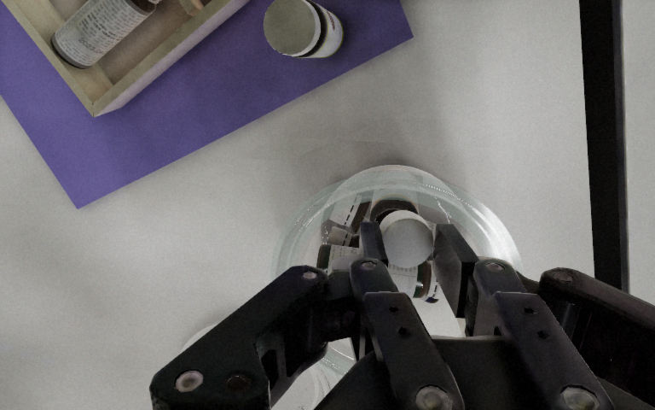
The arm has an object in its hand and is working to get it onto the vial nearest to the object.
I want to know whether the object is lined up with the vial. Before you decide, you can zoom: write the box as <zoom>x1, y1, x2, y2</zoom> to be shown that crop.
<zoom>350, 170, 460, 280</zoom>
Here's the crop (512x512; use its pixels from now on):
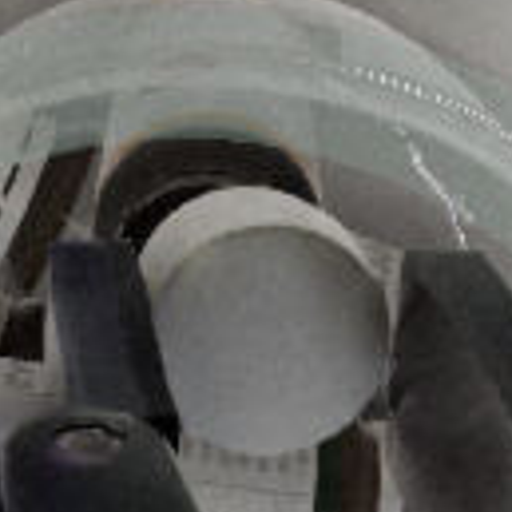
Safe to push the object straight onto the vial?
No. Tilt the object's back end 8.3° to the left and 6.2° further from the camera, pivoting on its leading end. Move the object 0.003 m to the left and 0.003 m further from the camera. Then push it straight on.
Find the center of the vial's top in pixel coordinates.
(205, 269)
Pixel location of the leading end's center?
(242, 294)
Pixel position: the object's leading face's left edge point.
(129, 297)
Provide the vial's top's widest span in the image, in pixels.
185 px
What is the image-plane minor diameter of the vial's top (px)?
166 px
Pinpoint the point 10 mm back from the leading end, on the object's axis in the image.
(260, 329)
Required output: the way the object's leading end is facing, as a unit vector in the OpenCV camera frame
[0.02, -0.24, 0.97]
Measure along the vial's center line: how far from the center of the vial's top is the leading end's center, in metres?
0.013 m
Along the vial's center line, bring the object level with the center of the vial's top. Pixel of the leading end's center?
(241, 238)
